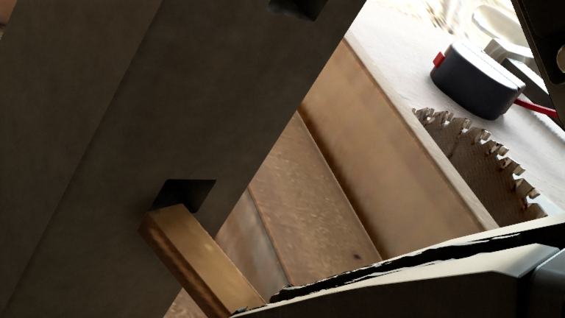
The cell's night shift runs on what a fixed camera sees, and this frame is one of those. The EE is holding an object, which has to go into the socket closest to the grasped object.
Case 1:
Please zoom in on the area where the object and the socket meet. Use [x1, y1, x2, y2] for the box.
[60, 108, 270, 318]
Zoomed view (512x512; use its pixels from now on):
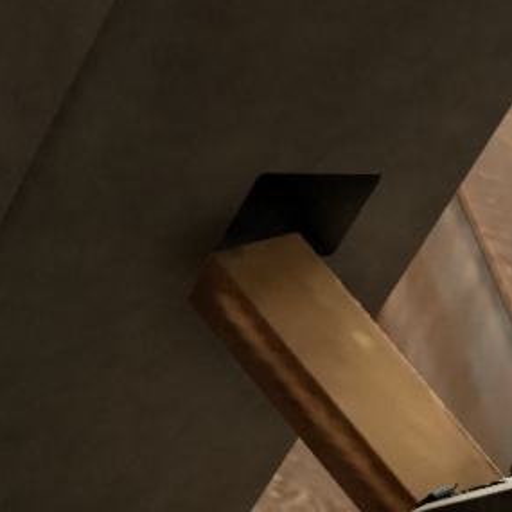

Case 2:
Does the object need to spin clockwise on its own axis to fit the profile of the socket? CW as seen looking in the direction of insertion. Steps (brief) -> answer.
Across its leading end, its midline runs from (195, 276) to (282, 248)
Matched to the socket, that would run from (198, 270) to (279, 253)
So it's rolled about 8° anticlockwise
Answer: Yes

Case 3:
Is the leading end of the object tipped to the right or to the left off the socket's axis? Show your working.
Leading end at (240, 262)
20 mm back along its center line: (353, 397)
If it were straight, that would be at (332, 398)
The difference has a component of 17.6 px to the right
At about 9.96 px/mm, that's 17.6 / 9.96 = 1.8 mm
Its rear end leans asin(1.8 / 20) = 5° that way, so its leading end points to the left
Answer: Left

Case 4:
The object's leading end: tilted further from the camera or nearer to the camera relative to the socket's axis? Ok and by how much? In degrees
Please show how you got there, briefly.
Leading end at (240, 262)
20 mm back along its center line: (353, 397)
If it were straight, that would be at (332, 398)
The difference has a component of 14.1 px further from the camera
At about 4.73 px/mm, that's 14.1 / 4.73 = 3.0 mm
Its rear end leans asin(3.0 / 20) = 9° that way, so its leading end points nearer to the camera
Answer: 9 degrees nearer

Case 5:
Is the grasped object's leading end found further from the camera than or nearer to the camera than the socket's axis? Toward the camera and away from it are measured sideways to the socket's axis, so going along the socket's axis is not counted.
Nearer

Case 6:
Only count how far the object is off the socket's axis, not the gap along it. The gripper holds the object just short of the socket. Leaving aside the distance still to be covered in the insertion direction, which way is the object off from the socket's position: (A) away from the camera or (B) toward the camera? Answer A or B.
B

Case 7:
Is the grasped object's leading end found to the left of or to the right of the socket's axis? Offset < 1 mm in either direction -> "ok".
Left

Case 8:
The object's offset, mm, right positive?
-7.8 mm

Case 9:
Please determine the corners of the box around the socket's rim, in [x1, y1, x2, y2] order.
[209, 172, 383, 259]

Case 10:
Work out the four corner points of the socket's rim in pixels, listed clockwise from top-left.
(259, 172), (383, 174), (332, 256), (209, 259)

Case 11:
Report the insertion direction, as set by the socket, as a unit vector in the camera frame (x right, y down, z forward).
[-0.55, -0.65, 0.52]

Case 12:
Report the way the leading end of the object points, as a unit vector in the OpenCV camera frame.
[-0.64, -0.67, 0.38]

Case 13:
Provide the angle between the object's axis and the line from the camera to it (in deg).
65

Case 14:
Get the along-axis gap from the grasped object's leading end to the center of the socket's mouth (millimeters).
2.7

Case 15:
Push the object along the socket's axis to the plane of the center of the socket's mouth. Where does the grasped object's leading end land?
(228, 244)
